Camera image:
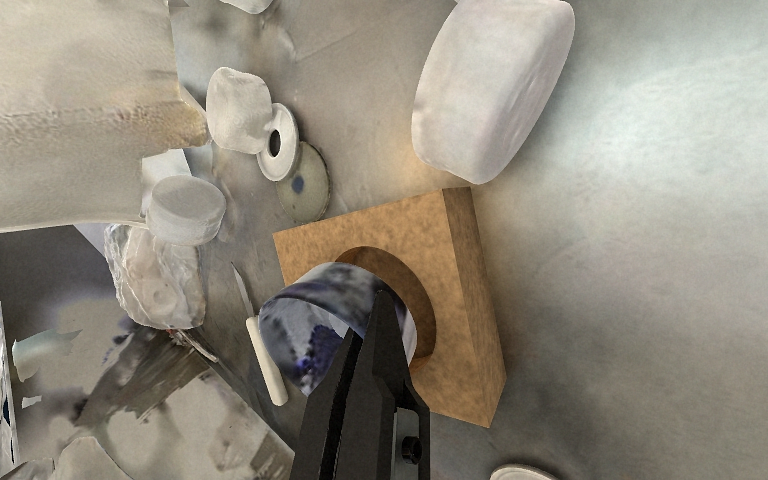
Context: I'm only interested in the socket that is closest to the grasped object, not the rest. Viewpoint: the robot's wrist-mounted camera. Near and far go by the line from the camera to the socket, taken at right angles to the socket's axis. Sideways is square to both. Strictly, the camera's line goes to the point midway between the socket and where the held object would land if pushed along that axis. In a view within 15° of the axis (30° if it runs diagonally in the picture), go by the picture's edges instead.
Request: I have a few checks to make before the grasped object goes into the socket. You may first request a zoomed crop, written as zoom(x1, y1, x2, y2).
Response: zoom(220, 180, 510, 470)
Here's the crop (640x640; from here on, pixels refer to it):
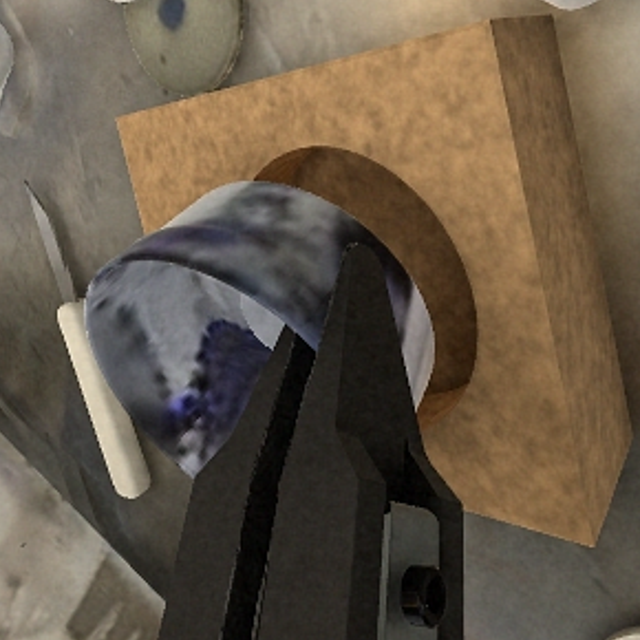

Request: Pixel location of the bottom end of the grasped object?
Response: (303, 298)

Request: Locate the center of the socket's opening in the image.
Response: (338, 292)

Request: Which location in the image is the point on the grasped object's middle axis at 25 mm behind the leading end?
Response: (230, 393)

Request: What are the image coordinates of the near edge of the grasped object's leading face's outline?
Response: (391, 242)

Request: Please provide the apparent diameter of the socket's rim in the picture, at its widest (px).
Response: 311 px

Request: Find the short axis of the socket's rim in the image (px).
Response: 217 px

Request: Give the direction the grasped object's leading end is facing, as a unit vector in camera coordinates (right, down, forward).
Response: [0.43, -0.43, 0.79]

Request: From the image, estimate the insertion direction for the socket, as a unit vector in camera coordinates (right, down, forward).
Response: [0.58, -0.19, 0.80]

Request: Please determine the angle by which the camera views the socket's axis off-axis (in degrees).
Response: 46°

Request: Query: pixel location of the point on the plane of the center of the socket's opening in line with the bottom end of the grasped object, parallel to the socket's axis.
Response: (330, 281)

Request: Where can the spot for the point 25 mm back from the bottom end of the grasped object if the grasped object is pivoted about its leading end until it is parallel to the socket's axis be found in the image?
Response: (209, 357)

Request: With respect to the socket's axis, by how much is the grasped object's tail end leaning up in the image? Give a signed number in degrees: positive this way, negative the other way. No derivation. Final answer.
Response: -16
